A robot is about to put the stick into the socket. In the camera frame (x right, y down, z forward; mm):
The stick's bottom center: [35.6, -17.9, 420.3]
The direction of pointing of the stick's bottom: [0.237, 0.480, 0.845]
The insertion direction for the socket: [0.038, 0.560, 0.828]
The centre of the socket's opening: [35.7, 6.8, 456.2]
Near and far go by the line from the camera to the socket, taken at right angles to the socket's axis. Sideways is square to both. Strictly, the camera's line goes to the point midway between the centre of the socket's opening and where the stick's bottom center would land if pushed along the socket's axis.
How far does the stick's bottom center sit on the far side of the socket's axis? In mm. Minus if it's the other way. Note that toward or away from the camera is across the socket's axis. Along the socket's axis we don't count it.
0.5
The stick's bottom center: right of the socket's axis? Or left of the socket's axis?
Right
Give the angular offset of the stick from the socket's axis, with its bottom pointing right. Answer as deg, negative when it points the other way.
11.1
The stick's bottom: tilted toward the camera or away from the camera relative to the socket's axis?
Away
